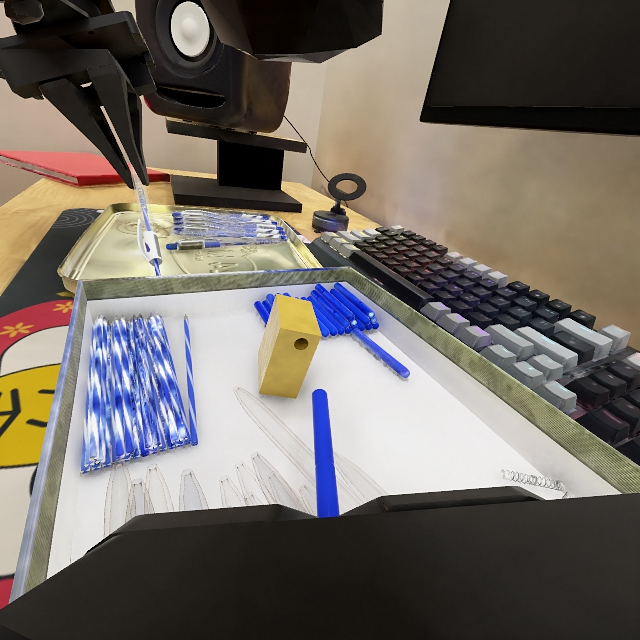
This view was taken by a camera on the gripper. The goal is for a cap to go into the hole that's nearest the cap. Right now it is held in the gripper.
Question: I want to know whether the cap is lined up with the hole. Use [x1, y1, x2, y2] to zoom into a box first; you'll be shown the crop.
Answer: [230, 300, 410, 480]
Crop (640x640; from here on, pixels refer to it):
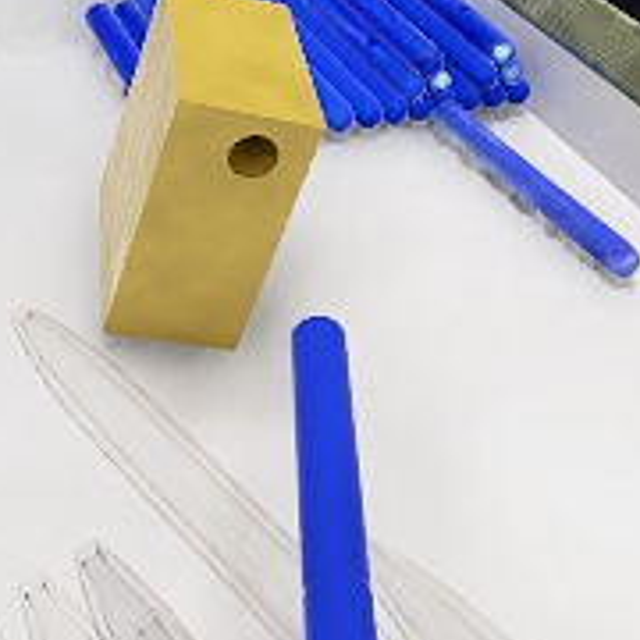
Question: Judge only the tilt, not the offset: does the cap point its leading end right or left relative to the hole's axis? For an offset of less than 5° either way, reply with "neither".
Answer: right
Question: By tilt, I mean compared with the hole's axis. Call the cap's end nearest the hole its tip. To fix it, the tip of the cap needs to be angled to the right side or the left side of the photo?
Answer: It needs to be angled to the left side.
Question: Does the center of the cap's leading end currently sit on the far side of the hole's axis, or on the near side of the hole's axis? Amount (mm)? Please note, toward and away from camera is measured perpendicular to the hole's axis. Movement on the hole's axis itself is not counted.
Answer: far side, 2.3 mm
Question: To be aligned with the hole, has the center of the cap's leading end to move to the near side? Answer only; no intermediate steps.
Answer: yes
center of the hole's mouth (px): (253,157)
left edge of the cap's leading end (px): (290,338)
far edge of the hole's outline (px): (258,177)
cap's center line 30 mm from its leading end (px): (334,556)
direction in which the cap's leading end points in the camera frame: [-0.05, -0.51, 0.86]
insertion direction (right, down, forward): [-0.17, -0.51, 0.84]
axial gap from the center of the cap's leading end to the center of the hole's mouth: 34.6 mm
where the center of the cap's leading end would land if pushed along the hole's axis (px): (277,165)
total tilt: 7°
